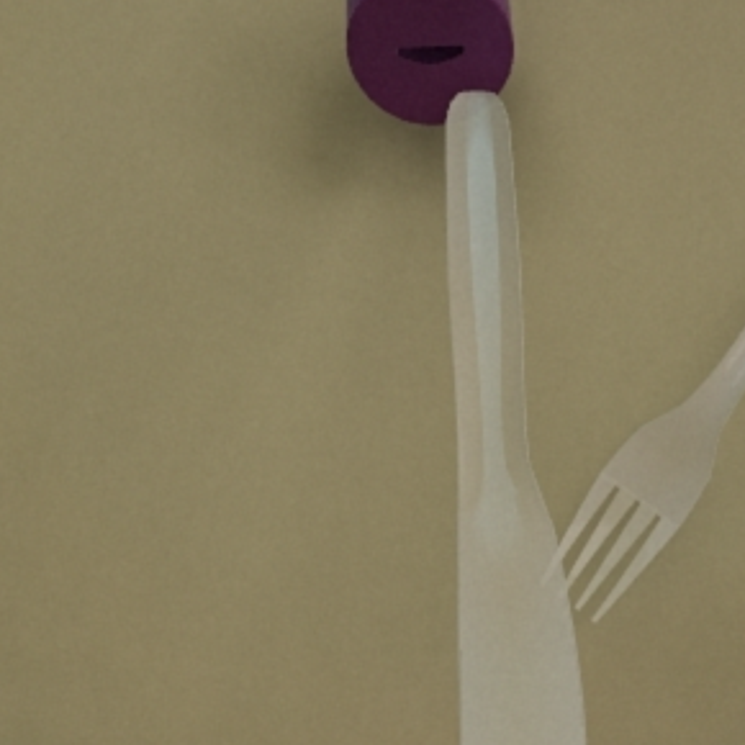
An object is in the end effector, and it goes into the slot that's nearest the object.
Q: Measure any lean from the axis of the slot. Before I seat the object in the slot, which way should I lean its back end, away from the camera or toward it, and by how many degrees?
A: Away from the camera, by 4 degrees.

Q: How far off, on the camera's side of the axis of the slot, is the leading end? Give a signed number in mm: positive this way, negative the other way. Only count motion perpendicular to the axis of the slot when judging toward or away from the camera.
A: -5.9

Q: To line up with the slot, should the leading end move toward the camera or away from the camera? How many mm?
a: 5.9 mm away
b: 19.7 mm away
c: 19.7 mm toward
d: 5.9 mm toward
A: d
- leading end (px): (475,92)
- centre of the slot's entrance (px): (431,55)
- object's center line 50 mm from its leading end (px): (487,282)
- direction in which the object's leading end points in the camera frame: [-0.06, -0.88, 0.47]
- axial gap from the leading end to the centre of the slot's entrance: 2.9 mm
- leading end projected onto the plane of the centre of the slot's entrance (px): (474,81)
